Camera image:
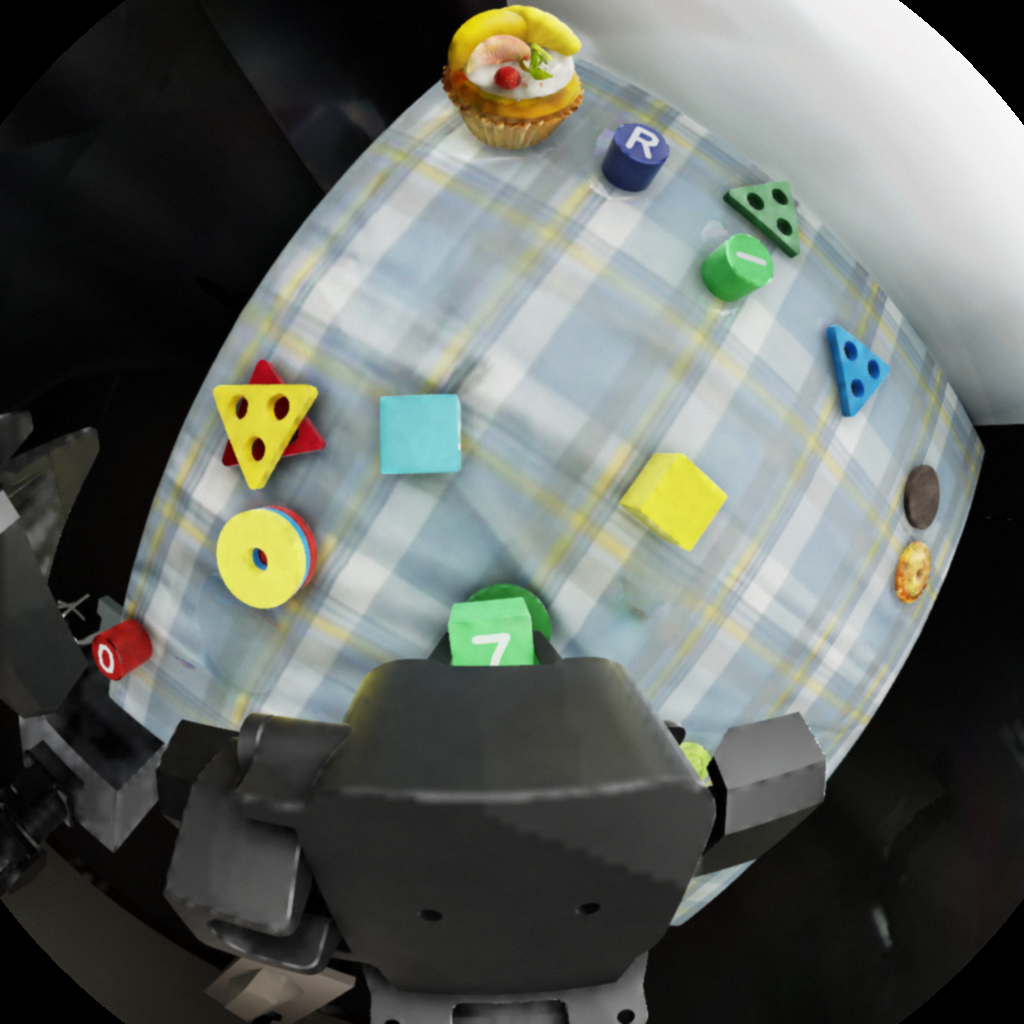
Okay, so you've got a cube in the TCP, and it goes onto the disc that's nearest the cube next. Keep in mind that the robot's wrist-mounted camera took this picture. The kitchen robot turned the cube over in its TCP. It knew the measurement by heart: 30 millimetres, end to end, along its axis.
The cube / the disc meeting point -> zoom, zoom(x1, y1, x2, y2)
zoom(400, 480, 630, 710)
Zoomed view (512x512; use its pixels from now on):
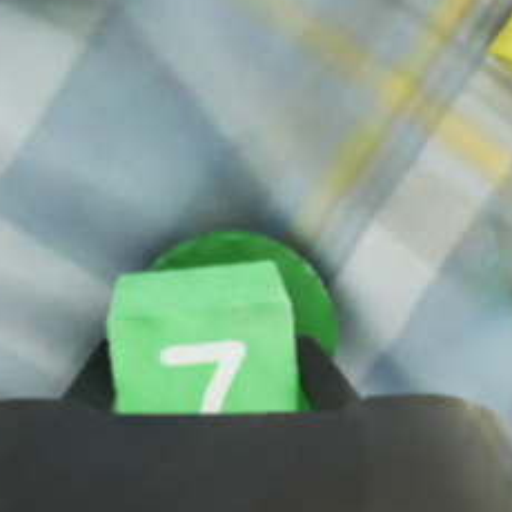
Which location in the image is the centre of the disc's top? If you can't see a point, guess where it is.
(231, 342)
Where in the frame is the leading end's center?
(204, 341)
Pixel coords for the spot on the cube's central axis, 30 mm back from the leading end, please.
(207, 397)
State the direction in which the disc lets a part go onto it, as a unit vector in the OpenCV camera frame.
[-0.07, -0.12, 0.99]
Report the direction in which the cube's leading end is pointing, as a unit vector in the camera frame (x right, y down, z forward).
[-0.06, -0.04, 1.00]
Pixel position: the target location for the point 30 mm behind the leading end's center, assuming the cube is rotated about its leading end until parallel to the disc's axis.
(208, 410)
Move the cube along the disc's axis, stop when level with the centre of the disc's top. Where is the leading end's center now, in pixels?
(202, 318)
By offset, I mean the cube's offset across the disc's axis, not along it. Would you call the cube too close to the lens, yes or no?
Yes
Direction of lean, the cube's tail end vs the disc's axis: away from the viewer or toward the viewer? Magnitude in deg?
toward, 5 deg
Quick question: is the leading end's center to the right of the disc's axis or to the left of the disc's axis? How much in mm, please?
left, 5.4 mm
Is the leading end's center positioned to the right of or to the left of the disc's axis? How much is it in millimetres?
left, 5.4 mm
